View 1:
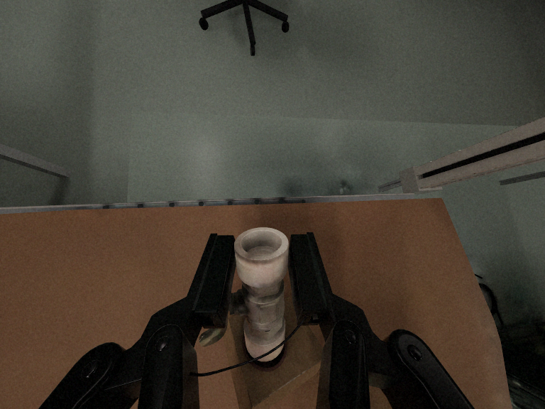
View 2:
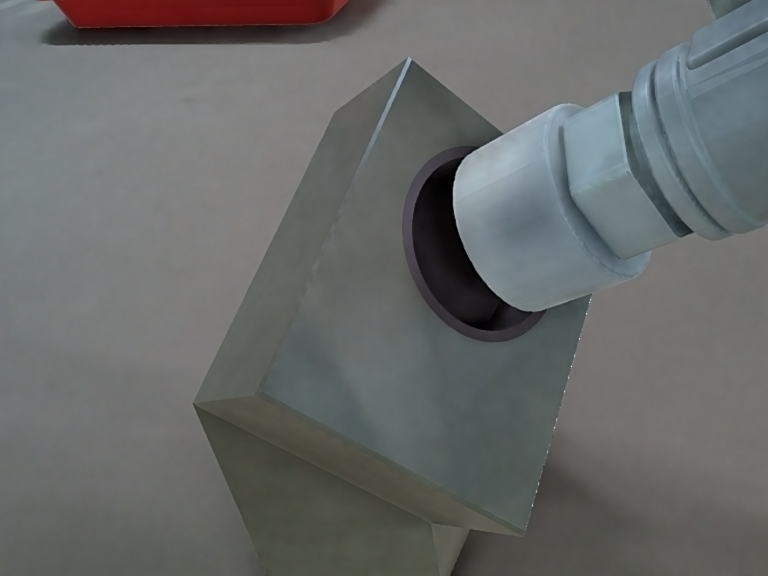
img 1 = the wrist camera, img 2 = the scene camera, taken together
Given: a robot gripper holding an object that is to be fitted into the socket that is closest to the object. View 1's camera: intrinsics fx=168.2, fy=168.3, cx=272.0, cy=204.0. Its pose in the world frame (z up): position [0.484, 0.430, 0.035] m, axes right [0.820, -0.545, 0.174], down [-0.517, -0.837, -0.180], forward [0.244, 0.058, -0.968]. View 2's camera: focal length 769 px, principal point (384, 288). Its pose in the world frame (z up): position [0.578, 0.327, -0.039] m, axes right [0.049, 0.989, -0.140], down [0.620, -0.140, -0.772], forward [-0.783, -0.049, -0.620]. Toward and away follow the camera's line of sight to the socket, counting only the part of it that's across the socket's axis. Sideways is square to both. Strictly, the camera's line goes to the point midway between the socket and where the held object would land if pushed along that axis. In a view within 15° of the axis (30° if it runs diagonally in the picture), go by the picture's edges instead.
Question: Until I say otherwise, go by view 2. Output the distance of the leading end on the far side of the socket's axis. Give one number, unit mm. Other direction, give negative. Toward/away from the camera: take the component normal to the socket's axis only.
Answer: 1

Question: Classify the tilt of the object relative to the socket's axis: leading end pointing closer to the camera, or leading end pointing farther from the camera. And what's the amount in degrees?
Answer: Closer, 14°

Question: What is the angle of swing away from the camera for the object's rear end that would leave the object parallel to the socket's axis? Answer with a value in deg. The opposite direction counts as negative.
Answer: -14

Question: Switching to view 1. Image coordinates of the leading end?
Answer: (265, 337)

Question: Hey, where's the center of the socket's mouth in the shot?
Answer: (265, 341)

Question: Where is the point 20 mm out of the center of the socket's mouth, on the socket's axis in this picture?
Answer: (270, 327)

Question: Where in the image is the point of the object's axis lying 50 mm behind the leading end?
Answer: (263, 297)

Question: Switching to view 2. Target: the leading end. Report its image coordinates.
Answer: (509, 230)

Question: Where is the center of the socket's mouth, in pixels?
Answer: (485, 242)

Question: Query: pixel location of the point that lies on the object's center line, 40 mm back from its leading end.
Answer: (706, 142)

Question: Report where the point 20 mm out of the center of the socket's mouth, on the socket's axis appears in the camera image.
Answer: (557, 218)

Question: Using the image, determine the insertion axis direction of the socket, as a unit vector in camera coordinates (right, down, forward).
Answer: [-0.53, 0.17, 0.83]

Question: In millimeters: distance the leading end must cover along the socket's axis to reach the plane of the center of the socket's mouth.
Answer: 6 mm

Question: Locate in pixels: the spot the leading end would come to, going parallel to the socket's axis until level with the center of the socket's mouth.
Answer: (489, 237)

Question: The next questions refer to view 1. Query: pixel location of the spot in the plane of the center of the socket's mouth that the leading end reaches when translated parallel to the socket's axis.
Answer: (263, 341)

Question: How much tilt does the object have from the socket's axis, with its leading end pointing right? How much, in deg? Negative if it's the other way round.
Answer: 13
